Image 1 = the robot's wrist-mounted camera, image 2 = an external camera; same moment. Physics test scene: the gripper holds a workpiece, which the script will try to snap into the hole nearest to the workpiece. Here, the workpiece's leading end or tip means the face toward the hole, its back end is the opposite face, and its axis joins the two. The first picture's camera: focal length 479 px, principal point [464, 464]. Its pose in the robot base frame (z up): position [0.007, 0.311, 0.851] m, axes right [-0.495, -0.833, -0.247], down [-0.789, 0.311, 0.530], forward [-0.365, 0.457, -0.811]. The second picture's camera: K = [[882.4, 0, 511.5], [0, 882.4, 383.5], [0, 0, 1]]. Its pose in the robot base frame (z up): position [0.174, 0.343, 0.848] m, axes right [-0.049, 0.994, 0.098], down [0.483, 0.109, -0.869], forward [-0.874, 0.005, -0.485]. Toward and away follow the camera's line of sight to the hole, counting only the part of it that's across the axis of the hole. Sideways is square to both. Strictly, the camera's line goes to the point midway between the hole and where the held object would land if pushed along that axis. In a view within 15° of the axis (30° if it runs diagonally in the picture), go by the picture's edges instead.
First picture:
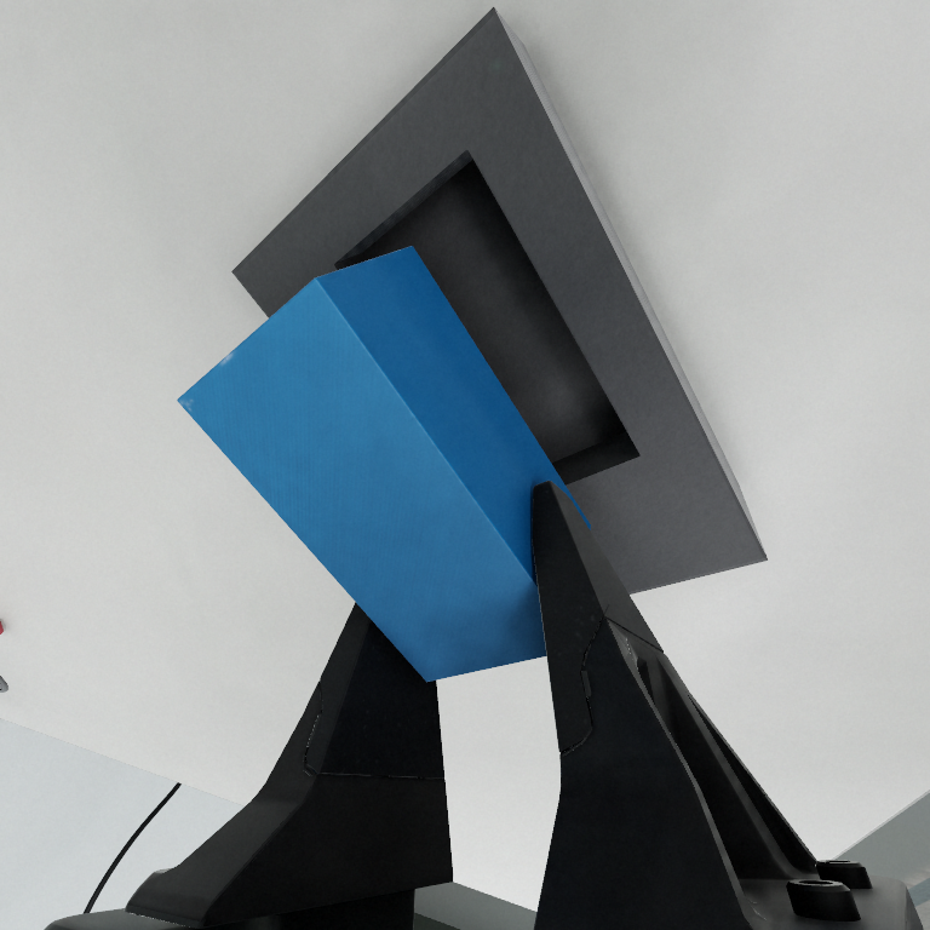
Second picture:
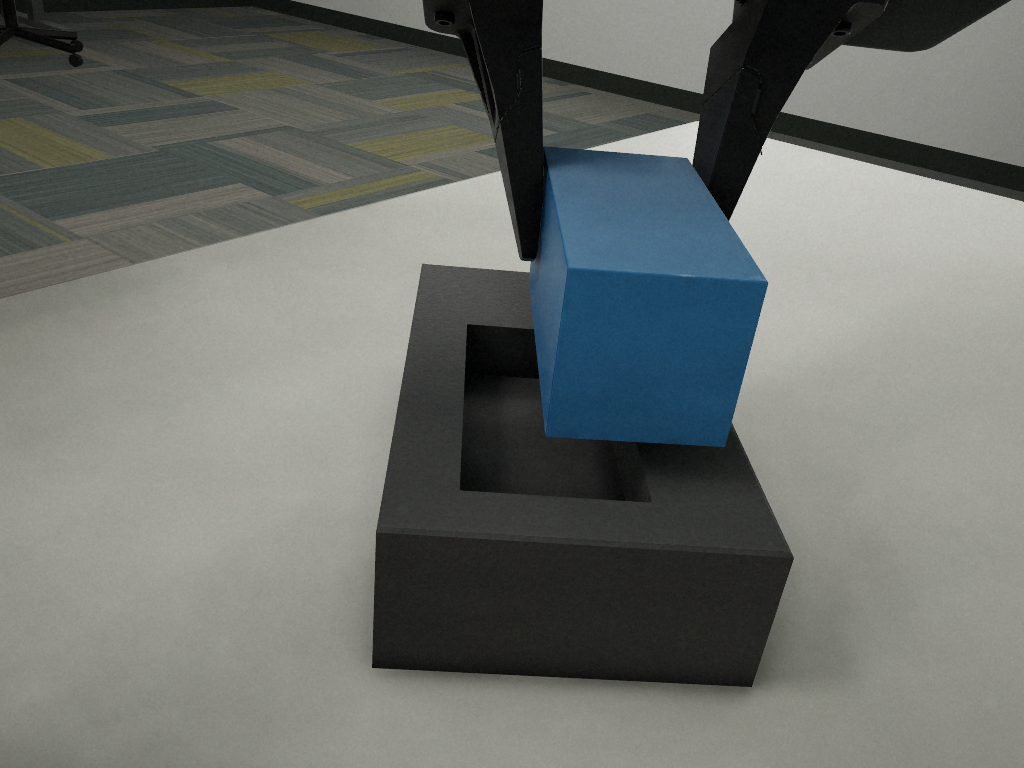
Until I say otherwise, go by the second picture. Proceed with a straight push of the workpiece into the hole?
No. Tilt the workpiece's back end 2° away from the viewer, pivoting on its leading end. Move the workpiece 15 mm to the left and 10 mm toward the viewer. Then guide it straight in.
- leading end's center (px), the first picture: [446, 433]
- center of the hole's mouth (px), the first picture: [491, 362]
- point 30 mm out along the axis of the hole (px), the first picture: [461, 415]
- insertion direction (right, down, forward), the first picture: [0.25, -0.53, 0.81]
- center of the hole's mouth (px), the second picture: [545, 399]
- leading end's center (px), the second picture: [612, 352]
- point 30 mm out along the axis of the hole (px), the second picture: [560, 291]
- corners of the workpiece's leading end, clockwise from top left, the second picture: [528, 280], [662, 289], [725, 447], [545, 437]
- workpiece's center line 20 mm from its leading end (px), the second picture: [624, 281]
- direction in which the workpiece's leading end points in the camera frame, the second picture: [-0.09, 0.85, 0.52]
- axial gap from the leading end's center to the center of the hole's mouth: 11 mm
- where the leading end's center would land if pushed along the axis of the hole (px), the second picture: [606, 389]
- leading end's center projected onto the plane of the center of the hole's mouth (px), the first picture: [457, 414]
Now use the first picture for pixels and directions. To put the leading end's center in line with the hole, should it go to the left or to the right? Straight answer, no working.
right
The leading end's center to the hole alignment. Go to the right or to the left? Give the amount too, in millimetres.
1 mm right
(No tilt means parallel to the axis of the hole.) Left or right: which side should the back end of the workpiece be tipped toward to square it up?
Right
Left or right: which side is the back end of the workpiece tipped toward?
Left
